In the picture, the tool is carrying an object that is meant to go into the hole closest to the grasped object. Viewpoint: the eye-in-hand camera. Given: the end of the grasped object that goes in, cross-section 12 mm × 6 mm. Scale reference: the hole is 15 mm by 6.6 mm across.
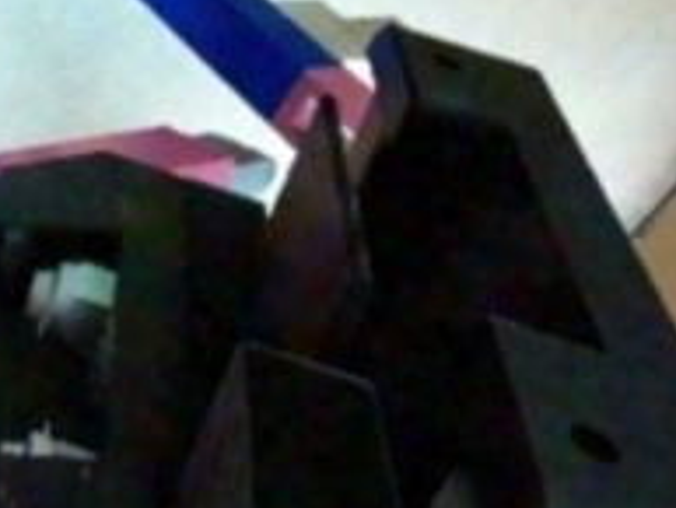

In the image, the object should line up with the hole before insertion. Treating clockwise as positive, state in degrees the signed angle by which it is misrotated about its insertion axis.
-23°

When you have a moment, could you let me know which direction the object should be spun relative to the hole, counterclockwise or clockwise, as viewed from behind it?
Clockwise

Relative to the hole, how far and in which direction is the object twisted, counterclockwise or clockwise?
It's twisted 23° counterclockwise.

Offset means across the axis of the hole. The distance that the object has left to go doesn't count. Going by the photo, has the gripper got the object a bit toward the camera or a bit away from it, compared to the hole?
A bit away from the camera, 10 mm.

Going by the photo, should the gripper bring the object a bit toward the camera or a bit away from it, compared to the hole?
A bit toward the camera, 10 mm.
